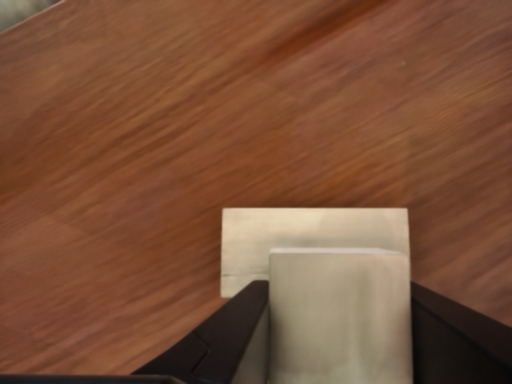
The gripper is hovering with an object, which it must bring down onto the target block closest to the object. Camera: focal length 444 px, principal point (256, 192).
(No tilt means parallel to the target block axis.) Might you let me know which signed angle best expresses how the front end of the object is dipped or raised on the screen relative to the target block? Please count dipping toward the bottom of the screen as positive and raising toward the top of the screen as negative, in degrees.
-5°

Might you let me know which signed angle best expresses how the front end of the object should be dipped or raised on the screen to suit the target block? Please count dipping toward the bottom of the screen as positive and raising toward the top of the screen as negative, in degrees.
+5°

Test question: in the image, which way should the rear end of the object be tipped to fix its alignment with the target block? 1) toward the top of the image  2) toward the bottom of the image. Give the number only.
1

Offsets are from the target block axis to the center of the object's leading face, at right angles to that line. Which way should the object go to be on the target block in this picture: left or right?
left

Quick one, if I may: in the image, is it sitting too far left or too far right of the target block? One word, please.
right

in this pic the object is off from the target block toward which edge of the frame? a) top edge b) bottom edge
b

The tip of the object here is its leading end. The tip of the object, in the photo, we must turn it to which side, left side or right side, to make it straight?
right

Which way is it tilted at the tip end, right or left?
left
